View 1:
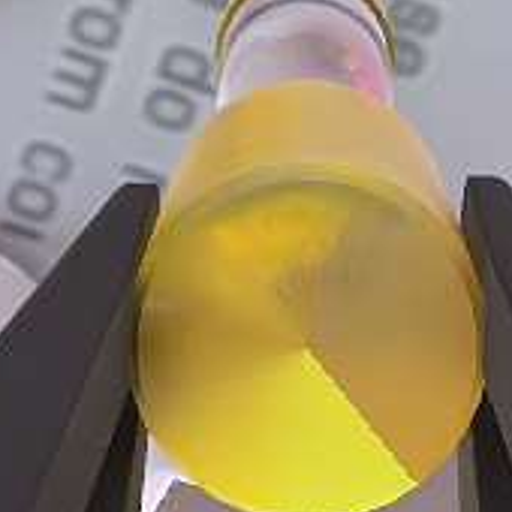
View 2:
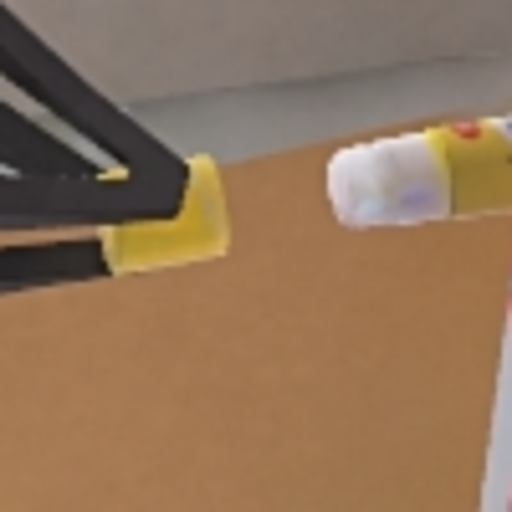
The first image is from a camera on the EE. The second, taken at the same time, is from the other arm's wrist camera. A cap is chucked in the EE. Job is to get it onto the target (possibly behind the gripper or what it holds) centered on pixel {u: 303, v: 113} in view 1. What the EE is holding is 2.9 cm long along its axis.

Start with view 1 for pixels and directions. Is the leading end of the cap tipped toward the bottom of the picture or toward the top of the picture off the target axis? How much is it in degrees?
Down, 1 degree
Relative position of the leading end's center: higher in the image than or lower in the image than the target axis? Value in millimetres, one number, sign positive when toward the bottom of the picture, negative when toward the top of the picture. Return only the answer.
1.5
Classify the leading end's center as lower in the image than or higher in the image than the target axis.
Lower
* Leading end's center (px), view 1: (306, 219)
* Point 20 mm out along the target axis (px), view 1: (302, 163)
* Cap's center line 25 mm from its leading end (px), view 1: (307, 325)
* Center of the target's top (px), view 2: (334, 191)
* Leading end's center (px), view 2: (214, 205)
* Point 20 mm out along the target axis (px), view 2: (261, 202)
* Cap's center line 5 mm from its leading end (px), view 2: (195, 208)
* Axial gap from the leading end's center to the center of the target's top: 32.2 mm
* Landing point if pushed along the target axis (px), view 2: (332, 186)
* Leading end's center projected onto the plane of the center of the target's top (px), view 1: (307, 125)
